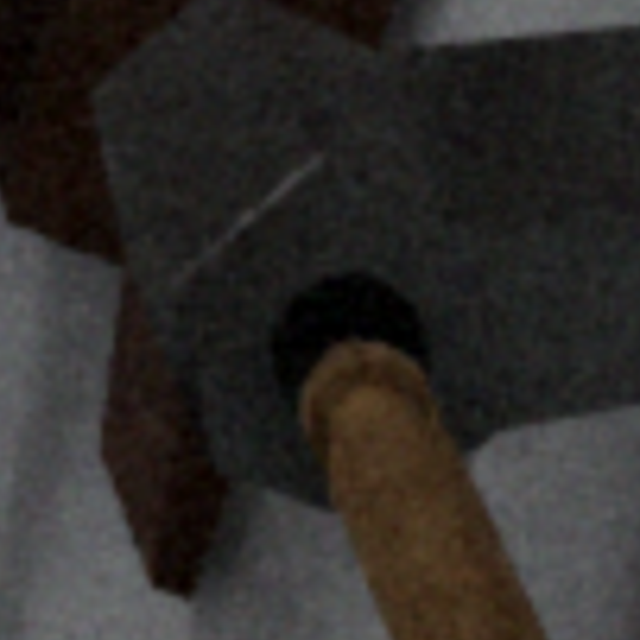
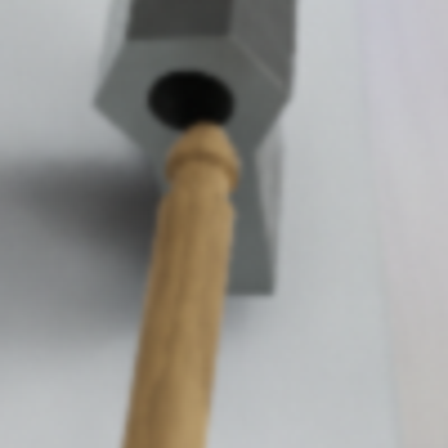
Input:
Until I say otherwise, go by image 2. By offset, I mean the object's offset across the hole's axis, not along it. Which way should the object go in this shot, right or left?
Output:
It should go left.

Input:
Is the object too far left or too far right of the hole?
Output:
right

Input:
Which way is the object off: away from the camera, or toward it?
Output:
toward
